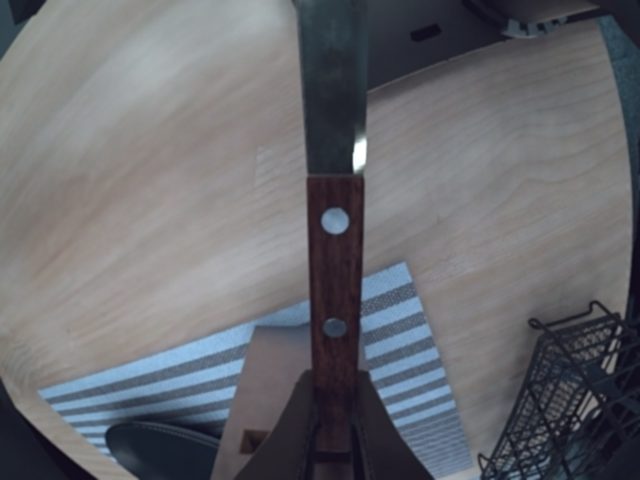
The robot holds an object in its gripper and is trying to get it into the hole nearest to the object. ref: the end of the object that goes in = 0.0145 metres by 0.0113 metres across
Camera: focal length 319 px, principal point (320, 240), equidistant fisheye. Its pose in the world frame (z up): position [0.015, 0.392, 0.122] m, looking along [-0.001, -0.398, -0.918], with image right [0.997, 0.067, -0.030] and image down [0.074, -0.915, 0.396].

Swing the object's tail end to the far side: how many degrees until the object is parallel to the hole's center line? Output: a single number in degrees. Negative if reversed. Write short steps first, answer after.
Leading end at (333, 441)
50 mm back along its center line: (335, 352)
If it were straight, that would be at (332, 351)
The difference has a component of 0.4 px to the near side
At about 2.42 px/mm, that's 0.4 / 2.42 = 0.2 mm
Its tail end leans asin(0.2 / 50) = 0° that way
So: 0
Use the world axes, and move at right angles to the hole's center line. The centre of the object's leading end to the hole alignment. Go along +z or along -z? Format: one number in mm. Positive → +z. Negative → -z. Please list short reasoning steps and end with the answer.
Move right ≈ 0.2 mm, along [0.99, 0.10, -0.01]
Move to the far side ≈ 2.7 mm, along [-0.01, 0.00, -1.00]
z: 0.2 × -0.01 + 2.7 × -1.0 = -2.7 mm
So: -2.7
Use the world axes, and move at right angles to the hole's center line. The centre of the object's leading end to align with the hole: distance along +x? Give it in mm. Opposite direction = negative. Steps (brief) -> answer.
Move right ≈ 0.2 mm, along [0.99, 0.10, -0.01]
Move to the far side ≈ 2.7 mm, along [-0.01, 0.00, -1.00]
x: 0.2 × 0.99 + 2.7 × -0.01 = 0.2 mm
So: +0.2
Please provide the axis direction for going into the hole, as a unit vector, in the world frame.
[0.10, -0.99, 0.00]
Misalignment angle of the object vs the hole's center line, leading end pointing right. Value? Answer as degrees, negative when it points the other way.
-1
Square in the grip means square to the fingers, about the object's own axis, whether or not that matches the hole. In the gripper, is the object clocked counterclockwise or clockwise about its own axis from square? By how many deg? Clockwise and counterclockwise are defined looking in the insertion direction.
clockwise, 2°
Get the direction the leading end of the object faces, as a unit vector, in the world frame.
[0.09, -1.00, 0.00]
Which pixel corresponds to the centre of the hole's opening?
(334, 445)
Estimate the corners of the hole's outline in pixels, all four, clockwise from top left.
(310, 428), (358, 427), (360, 461), (308, 462)
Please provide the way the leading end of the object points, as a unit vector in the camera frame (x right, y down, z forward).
[0.02, 0.92, 0.40]
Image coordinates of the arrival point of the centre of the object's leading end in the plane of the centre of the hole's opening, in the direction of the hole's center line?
(333, 450)
